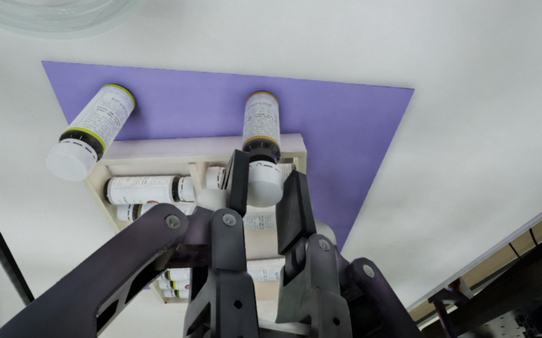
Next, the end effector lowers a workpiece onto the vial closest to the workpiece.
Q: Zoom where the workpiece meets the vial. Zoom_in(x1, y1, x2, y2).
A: zoom_in(180, 100, 310, 230)
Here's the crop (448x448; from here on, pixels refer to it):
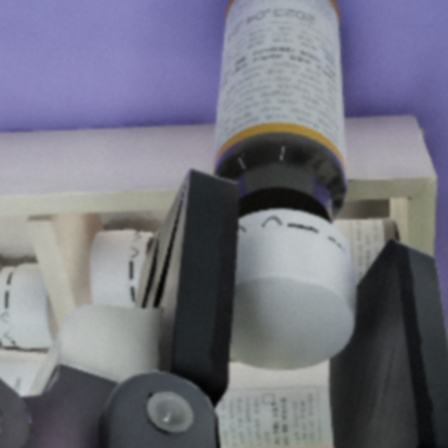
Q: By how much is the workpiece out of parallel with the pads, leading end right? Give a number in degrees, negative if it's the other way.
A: -1
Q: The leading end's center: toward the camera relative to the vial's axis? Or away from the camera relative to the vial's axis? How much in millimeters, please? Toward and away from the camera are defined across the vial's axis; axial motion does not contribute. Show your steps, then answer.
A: Leading end at [281, 257], vial at [278, 228]
Gap along the axis ≈ 17.3 mm
Pushed straight on, it lands at [283, 184]
Its miss has a component of 44.2 px toward the camera
Scale that way ≈ 4.56 px/mm
Offset = 44.2 / 4.56 = 9.7 mm
Final answer: 9.7 mm toward
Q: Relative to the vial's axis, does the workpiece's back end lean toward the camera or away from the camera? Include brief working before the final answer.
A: If it were straight, the workpiece would be seen about 44° from end-on
It's seen about 47° from end-on
Its back end leans 47 - 44 = 3° away from the camera, so its leading end points toward the camera
Final answer: away
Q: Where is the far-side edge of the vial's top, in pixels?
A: [277, 267]
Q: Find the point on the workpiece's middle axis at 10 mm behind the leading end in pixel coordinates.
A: [280, 308]
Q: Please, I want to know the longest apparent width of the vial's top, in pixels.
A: 108
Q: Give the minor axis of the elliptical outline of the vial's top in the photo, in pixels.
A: 80
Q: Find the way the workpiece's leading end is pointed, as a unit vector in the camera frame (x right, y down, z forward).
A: [0.00, -0.72, 0.70]
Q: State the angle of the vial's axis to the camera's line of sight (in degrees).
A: 42
